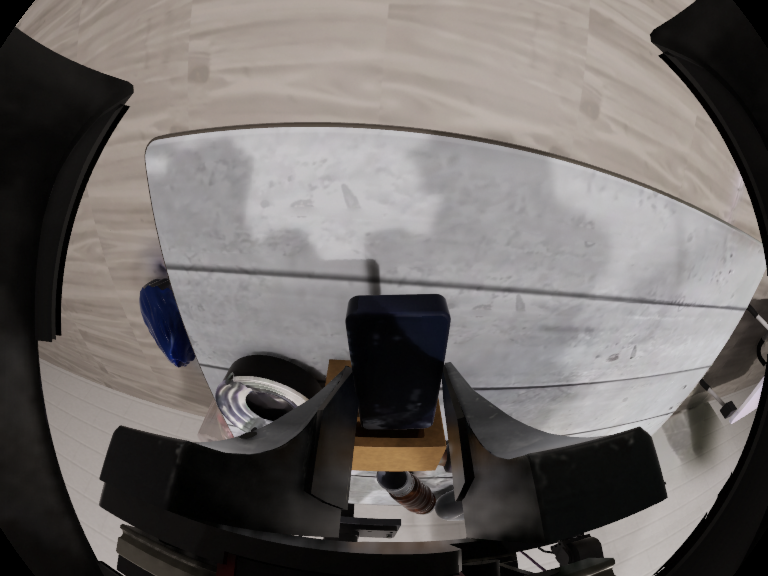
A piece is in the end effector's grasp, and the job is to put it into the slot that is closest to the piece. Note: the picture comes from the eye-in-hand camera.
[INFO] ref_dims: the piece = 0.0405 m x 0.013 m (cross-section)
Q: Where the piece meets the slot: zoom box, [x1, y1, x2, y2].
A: [290, 250, 530, 490]
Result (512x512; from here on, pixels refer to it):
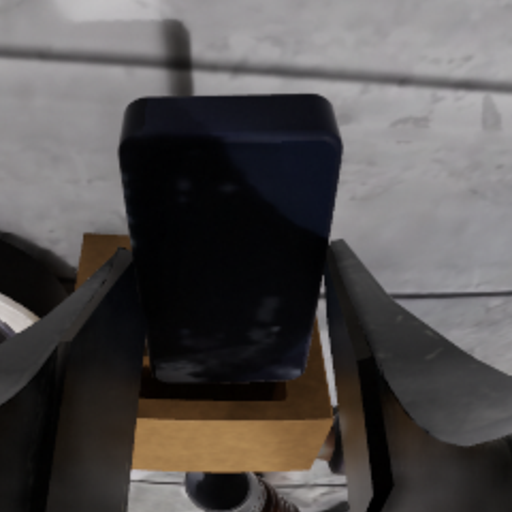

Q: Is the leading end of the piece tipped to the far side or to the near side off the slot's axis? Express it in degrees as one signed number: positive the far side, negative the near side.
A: 4

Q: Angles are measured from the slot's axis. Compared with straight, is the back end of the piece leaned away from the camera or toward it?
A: Toward the camera

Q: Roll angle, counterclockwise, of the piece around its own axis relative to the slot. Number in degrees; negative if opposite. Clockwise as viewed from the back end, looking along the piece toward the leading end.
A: -1

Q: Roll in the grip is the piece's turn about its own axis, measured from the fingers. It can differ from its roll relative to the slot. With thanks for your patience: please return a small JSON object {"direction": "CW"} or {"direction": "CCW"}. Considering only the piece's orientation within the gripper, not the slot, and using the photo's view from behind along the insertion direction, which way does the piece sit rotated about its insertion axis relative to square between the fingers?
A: {"direction": "CCW"}

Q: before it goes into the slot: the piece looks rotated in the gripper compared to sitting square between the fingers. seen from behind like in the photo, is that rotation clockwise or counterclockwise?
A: counterclockwise

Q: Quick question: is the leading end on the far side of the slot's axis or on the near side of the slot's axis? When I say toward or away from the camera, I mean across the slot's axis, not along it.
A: Far side

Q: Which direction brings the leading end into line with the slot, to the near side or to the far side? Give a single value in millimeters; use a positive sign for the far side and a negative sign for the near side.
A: -3.0

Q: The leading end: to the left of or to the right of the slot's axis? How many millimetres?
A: 3.9 mm right

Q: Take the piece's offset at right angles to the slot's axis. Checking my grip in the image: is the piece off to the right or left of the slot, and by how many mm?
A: Right, 3.9 mm

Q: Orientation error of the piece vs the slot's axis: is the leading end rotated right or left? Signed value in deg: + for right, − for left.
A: 5

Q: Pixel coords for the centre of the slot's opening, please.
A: (210, 379)

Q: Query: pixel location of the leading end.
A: (228, 364)

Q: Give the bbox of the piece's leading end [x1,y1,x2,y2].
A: [157, 342, 299, 385]

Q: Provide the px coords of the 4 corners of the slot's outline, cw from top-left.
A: (135, 356), (282, 359), (287, 400), (133, 398)

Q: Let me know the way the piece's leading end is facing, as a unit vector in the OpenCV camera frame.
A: [0.02, 0.82, 0.58]

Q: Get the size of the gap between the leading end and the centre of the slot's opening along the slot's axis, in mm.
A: 4.6

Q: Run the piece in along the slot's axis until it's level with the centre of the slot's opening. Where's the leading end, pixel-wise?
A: (226, 373)
